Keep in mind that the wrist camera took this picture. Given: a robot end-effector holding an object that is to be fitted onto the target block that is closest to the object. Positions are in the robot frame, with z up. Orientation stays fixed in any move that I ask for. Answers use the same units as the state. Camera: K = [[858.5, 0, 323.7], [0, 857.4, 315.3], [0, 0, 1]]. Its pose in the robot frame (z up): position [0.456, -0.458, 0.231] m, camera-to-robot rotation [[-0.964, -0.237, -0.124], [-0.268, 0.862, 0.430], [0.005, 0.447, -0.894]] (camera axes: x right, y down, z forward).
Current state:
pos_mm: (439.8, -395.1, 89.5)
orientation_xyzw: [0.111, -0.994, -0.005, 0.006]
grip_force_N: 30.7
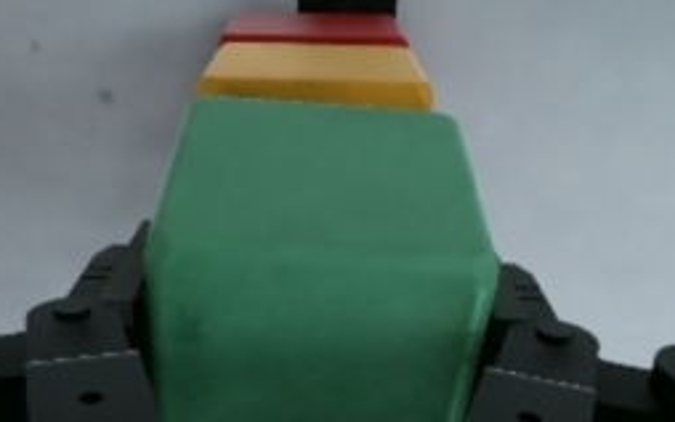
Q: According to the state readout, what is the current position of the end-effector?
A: (439.8, -395.1, 89.5)
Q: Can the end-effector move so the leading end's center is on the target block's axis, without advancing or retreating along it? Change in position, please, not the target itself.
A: (0.1, 2.1, 0.0)
